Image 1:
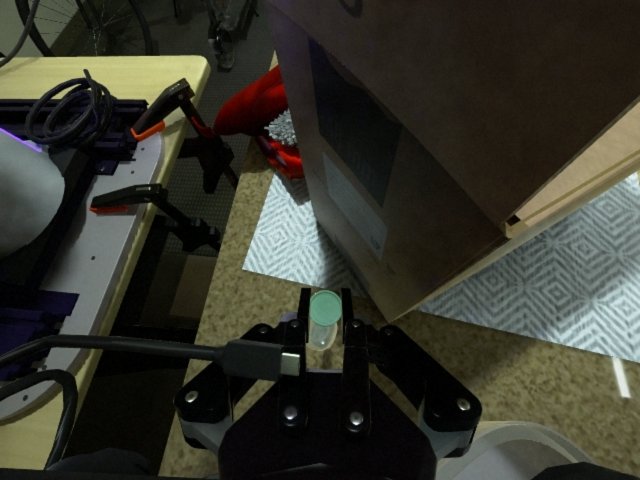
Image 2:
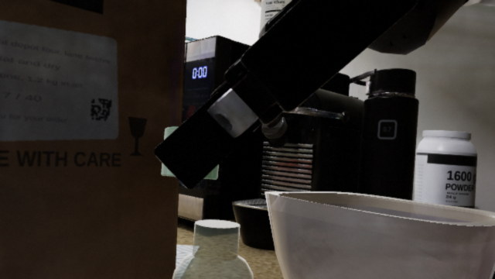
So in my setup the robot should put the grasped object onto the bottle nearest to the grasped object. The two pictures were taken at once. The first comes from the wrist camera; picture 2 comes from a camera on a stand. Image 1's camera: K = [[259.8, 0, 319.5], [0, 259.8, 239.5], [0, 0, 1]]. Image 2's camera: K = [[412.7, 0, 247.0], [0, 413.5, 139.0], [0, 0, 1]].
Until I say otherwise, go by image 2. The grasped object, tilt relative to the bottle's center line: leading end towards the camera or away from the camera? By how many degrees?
Towards, 4°
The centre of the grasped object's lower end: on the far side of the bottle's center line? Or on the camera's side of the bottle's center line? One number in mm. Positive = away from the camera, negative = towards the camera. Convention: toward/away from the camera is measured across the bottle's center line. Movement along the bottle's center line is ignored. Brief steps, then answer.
Leading end at (189, 177), bottle at (217, 223)
Gap along the axis ≈ 18.1 mm
Pushed straight on, it lands at (186, 219)
Its miss has a component of 2.8 px away from the camera
Scale that way ≈ 0.41 px/mm
Offset = 2.8 / 0.41 = 6.8 mm
Answer: 6.8
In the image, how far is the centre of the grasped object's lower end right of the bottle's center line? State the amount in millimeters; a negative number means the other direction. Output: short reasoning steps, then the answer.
Leading end at (189, 177), bottle at (217, 223)
Gap along the axis ≈ 18.1 mm
Pushed straight on, it lands at (186, 219)
Its miss has a component of 31.2 px left
Scale that way ≈ 2.35 px/mm
Offset = 31.2 / 2.35 = 13.3 mm
Answer: -13.3
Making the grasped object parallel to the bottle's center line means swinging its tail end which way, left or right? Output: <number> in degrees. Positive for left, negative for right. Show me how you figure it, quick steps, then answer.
Leading end at (189, 177)
10 mm back along its center line: (191, 154)
If it were straight, that would be at (191, 154)
The difference has a component of 0.3 px right
At about 2.31 px/mm, that's 0.3 / 2.31 = 0.1 mm
Its tail end leans asin(0.1 / 10) = 1° that way, so its leading end points left
Answer: 1
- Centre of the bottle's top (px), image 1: (316, 328)
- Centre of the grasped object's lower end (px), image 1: (325, 310)
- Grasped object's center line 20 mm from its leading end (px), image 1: (325, 307)
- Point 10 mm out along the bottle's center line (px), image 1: (315, 327)
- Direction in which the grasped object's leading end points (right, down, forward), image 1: [0.01, 0.35, 0.94]
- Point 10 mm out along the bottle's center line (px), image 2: (219, 199)
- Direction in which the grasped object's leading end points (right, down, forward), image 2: [-0.07, 0.99, -0.11]
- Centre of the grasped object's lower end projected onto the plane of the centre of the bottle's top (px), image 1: (326, 312)
